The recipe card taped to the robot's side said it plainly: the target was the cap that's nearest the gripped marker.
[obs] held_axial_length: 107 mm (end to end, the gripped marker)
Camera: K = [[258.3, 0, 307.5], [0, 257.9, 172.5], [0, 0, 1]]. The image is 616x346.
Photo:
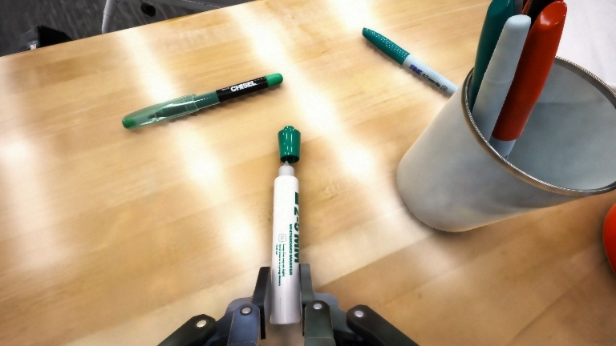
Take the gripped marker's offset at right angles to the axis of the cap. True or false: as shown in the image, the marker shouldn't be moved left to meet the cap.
True
